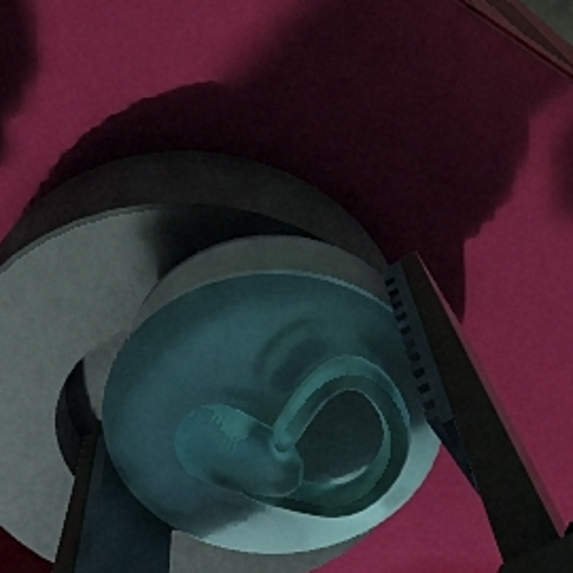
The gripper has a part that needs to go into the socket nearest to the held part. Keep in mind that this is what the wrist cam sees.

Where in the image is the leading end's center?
[273, 370]
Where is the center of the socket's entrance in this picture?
[191, 433]
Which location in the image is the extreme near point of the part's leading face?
[278, 232]
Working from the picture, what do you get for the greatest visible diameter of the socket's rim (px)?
269
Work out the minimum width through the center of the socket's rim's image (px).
213
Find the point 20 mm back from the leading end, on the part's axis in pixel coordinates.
[273, 423]
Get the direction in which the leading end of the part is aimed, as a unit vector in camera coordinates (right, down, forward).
[-0.02, -0.56, 0.83]
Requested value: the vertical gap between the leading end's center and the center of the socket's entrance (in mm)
13.2
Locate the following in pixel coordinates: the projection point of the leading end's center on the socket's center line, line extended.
[189, 467]
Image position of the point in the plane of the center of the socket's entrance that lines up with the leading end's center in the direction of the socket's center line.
[271, 339]
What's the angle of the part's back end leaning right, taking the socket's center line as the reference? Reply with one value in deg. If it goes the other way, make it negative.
-3
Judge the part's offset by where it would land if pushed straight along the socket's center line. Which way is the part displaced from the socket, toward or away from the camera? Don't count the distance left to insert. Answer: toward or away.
toward
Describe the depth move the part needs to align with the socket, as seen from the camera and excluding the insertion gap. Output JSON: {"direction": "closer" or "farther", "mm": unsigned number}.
{"direction": "farther", "mm": 27.2}
